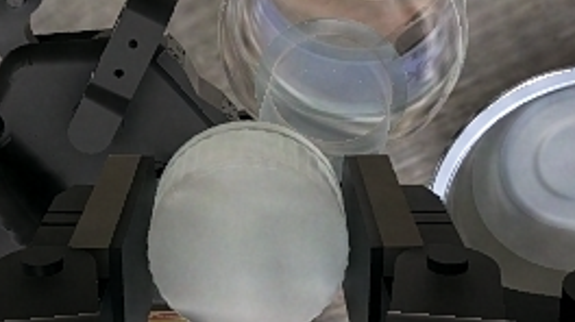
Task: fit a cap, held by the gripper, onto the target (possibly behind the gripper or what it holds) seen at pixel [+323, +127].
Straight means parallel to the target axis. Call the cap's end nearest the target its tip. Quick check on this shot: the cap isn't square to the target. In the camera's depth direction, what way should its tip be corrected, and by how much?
Toward the camera, 12°
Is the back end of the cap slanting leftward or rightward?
It slants rightward.
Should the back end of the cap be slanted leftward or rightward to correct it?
It should be slanted leftward.
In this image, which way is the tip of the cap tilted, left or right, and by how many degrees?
Left, 5 degrees
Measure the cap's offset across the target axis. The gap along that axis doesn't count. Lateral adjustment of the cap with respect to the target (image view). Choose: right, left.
Right
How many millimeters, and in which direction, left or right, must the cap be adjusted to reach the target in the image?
9.3 mm, right
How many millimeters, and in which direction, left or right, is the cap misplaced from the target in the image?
9.3 mm, left
